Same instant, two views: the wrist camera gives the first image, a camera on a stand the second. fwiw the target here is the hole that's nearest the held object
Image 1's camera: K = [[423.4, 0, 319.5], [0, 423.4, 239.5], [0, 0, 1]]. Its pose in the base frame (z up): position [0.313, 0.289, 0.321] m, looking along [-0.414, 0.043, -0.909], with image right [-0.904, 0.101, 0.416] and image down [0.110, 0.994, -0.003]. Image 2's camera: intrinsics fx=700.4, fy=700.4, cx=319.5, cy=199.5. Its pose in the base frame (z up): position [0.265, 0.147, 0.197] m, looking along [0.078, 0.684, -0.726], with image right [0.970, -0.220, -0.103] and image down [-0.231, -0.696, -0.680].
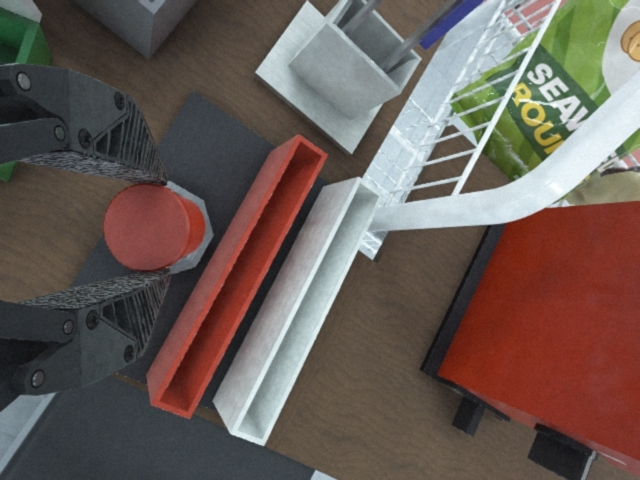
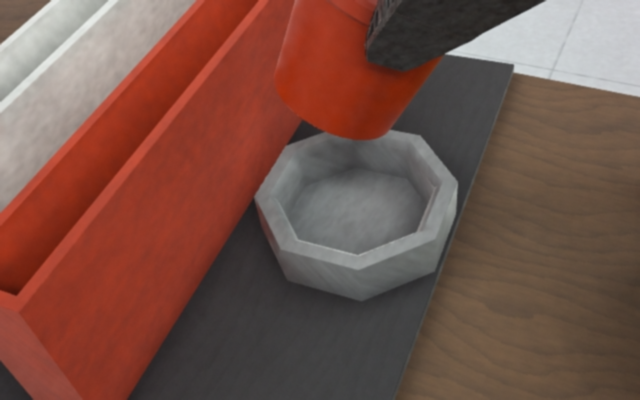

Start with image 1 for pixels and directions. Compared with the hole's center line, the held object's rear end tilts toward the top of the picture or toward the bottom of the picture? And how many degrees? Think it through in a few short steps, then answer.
Leading end at (175, 226)
30 mm back along its center line: (149, 227)
If it were straight, that would be at (182, 224)
The difference has a component of 2.9 px toward the bottom of the picture
At about 2.18 px/mm, that's 2.9 / 2.18 = 1.3 mm
Its rear end leans asin(1.3 / 30) = 2° that way, so its leading end points toward the top of the picture
Final answer: down, 2°
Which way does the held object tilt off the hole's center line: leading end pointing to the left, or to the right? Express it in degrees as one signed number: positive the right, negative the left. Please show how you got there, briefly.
Leading end at (175, 226)
30 mm back along its center line: (149, 227)
If it were straight, that would be at (182, 224)
The difference has a component of 32.9 px to the left
At about 2.31 px/mm, that's 32.9 / 2.31 = 14.2 mm
Its rear end leans asin(14.2 / 30) = 28° that way, so its leading end points to the right
Final answer: 28
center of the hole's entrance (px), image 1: (164, 229)
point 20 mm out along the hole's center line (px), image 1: (167, 228)
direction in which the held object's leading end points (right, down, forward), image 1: [0.07, -0.04, 1.00]
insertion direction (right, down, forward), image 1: [-0.42, 0.00, 0.91]
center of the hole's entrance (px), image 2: (354, 188)
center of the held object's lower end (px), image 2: (333, 98)
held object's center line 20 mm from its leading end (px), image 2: (366, 31)
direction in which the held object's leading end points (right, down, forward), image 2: [-0.37, 0.70, 0.61]
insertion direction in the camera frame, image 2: [0.10, 0.68, 0.73]
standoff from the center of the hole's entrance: 33.7 mm
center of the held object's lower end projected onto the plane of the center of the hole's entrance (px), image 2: (344, 191)
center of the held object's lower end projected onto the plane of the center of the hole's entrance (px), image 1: (169, 228)
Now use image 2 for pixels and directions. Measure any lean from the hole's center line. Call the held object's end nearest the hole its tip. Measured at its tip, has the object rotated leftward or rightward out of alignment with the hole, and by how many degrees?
Leftward, 28°
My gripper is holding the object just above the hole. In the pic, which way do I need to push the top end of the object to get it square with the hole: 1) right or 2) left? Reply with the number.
2
